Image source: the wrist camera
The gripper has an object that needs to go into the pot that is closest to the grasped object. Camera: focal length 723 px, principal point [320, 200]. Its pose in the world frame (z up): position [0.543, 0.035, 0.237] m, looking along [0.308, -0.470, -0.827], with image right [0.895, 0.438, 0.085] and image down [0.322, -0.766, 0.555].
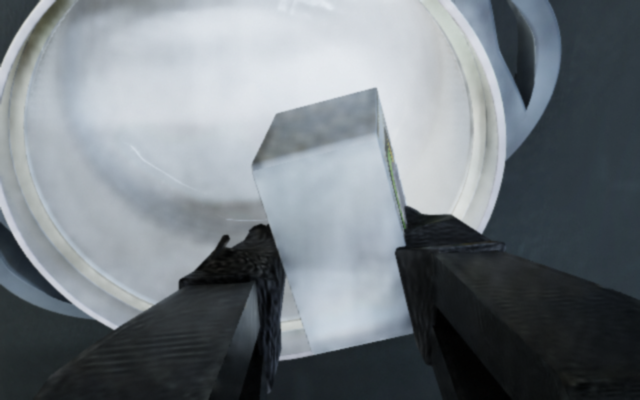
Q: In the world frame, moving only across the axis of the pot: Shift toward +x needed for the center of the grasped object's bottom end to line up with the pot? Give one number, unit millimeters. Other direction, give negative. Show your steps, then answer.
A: Move to the right ≈ -21.0 mm, along [0.86, 0.52, 0.00]
Move away from the viewer ≈ 2.2 mm, along [0.52, -0.86, 0.00]
x: -21.0 × 0.86 + 2.2 × 0.52 = -16.9 mm
Final answer: -16.9
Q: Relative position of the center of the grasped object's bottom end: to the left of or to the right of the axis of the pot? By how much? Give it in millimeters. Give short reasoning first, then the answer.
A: Leading end at [349, 181], pot at [256, 181]
Gap along the axis ≈ 8.3 mm
Pushed straight in, it lands at [345, 162]
Its miss has a component of 91.0 px to the right
Scale that way ≈ 4.33 px/mm
Offset = 91.0 / 4.33 = 21.0 mm
Final answer: Right, 21.0 mm
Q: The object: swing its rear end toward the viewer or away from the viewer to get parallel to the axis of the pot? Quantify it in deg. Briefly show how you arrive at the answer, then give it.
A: If it were straight, the object would be seen about 33° from end-on
It's seen about 20° from end-on
Its rear end leans 33 - 20 = 13° toward the viewer, so its leading end points away from the viewer
Final answer: Away, 13 degrees
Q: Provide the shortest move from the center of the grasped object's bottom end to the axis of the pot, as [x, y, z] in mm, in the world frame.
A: [-16.9, -12.7, 0.0]
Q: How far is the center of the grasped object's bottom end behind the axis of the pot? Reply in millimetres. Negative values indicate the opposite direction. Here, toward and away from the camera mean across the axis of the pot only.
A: -2.2
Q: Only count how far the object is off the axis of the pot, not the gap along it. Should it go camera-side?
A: No.
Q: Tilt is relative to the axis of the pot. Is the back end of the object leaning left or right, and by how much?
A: Left, 8°
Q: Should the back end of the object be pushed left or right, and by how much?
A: Right, 8°
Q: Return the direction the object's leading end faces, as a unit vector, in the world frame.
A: [0.23, -0.12, -0.97]
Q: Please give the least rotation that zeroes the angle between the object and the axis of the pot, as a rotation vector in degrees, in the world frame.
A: [7, 13, 0]
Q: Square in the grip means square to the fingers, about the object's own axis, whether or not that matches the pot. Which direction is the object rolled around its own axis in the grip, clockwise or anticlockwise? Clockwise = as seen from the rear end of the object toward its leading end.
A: Anticlockwise
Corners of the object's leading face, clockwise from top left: [277, 111], [376, 85], [418, 247], [326, 267]
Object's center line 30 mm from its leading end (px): [344, 237]
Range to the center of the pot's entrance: 16.8 cm
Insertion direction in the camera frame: [-0.08, -0.56, 0.83]
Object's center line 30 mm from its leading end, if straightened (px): [369, 267]
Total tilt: 15 degrees
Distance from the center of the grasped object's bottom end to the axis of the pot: 21.1 mm
